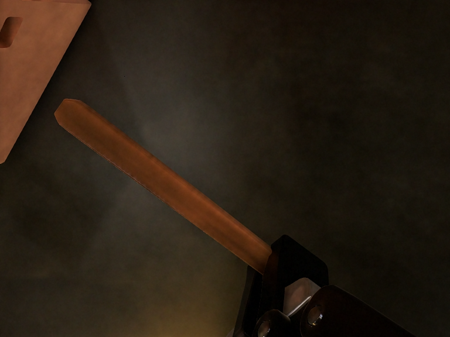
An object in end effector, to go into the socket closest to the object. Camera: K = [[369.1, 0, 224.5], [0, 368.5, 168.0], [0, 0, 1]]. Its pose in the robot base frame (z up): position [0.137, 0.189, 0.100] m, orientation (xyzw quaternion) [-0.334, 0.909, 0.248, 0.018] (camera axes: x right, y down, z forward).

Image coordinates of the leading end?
(61, 105)
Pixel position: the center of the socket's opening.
(8, 32)
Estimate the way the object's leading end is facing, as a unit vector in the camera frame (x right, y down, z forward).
[-0.78, -0.61, -0.13]
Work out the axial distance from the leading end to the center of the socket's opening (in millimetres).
24
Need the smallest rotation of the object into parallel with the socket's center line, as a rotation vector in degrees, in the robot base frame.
[0, 0, 0]
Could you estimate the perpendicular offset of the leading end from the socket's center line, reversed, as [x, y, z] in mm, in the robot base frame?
[0.0, -10.3, 0.8]
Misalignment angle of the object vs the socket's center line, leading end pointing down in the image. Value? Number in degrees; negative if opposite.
0
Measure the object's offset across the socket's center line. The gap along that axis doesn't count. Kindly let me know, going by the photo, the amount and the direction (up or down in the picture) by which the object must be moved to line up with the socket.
Up, 8 mm
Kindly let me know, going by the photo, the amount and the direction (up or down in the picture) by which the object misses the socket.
Down, 8 mm
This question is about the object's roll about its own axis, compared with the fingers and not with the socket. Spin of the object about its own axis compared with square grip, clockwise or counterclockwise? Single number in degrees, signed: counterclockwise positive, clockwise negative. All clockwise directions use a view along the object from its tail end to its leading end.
-21
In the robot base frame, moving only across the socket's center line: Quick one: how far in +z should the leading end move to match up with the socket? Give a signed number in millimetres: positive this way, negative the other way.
1
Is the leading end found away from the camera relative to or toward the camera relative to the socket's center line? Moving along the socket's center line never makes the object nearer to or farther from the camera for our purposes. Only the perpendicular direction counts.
Away
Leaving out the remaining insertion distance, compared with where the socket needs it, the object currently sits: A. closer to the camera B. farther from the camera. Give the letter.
B
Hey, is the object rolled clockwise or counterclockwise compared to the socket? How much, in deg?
15° clockwise
